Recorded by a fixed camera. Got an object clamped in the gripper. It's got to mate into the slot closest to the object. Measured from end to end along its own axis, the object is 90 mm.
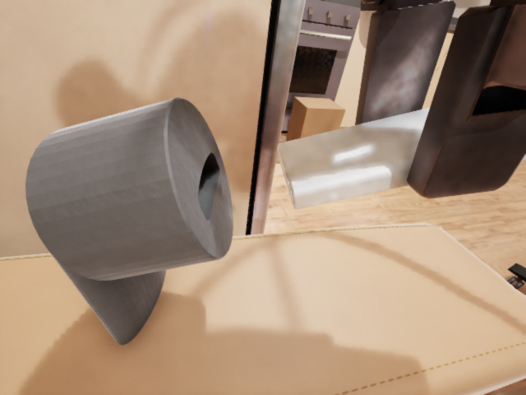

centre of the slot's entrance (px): (209, 179)
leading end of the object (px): (283, 170)
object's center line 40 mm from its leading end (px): (408, 141)
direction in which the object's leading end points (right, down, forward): [-0.97, 0.22, 0.06]
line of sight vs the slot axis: 72.6 degrees
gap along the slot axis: 25.2 mm
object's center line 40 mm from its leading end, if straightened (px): (411, 141)
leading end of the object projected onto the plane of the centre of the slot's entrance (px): (210, 186)
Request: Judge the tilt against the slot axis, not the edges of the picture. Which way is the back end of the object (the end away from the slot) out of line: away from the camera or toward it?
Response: Away from the camera
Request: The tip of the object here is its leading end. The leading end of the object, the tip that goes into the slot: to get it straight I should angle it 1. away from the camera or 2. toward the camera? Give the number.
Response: 1
